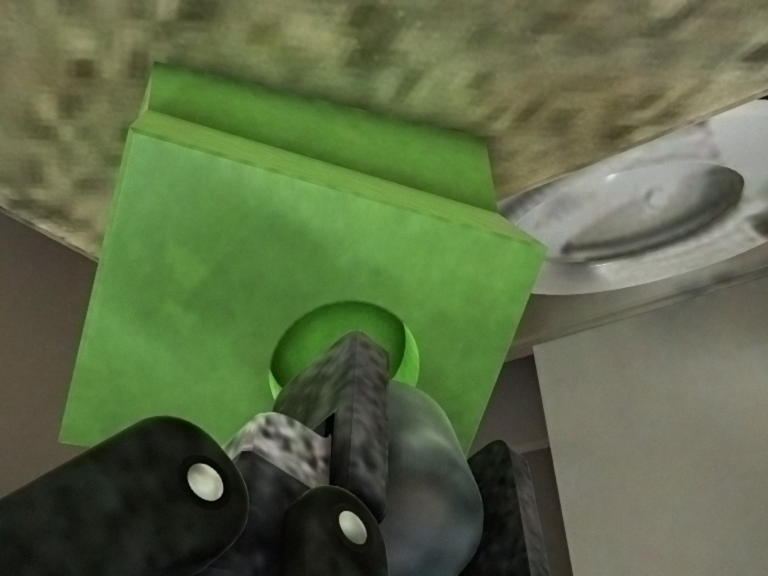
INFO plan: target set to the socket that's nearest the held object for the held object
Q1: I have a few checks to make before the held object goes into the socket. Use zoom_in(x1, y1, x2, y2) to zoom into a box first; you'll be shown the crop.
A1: zoom_in(90, 146, 520, 576)
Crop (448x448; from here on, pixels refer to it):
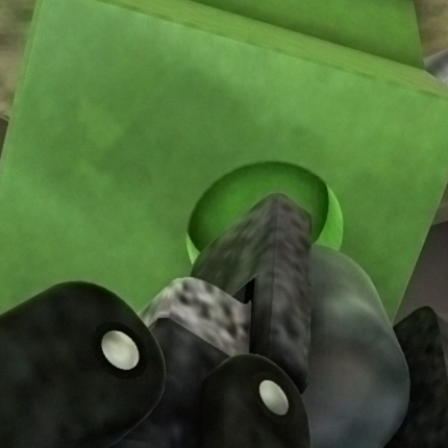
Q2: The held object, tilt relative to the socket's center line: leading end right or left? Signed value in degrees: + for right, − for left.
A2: 3.5
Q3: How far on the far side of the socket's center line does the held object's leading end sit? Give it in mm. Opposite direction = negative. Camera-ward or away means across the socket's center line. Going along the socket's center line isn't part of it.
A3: 3
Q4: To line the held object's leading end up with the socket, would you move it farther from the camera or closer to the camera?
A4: Closer
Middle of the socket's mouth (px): (266, 234)
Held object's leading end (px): (293, 322)
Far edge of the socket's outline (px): (288, 299)
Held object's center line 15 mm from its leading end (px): (304, 376)
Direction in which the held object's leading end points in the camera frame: [-0.13, -0.34, 0.93]
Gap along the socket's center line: 29 mm
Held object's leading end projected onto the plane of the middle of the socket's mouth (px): (267, 247)
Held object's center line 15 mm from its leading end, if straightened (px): (310, 374)
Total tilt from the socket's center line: 3.6 deg
